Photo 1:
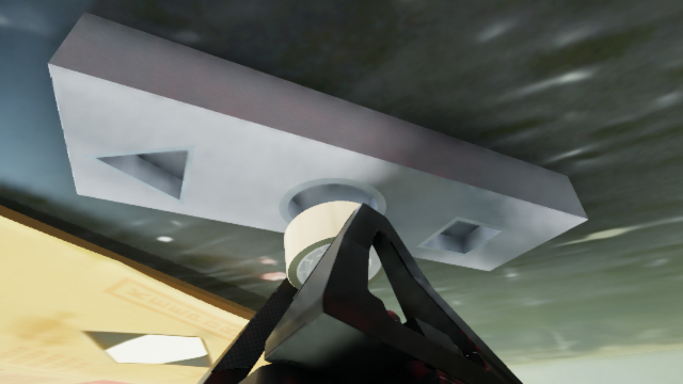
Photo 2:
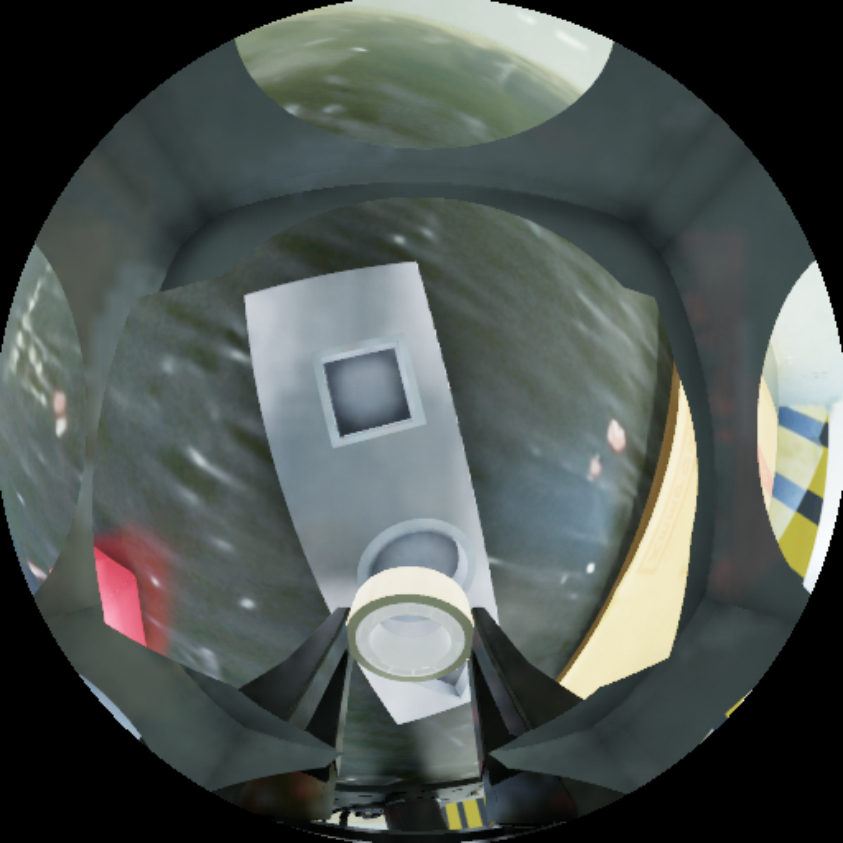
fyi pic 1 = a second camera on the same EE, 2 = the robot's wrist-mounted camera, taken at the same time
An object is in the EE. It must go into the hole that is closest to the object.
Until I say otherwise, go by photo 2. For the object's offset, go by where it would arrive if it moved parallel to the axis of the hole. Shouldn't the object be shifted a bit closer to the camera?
Yes

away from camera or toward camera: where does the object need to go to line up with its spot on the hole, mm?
toward camera, 3 mm

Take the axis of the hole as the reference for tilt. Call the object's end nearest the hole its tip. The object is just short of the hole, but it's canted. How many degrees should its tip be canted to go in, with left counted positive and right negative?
+13°

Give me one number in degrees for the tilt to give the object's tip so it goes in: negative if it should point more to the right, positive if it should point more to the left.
+13°

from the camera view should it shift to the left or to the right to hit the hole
to the right

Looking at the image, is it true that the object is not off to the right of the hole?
Yes

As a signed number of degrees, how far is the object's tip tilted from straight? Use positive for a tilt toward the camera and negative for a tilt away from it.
-4°
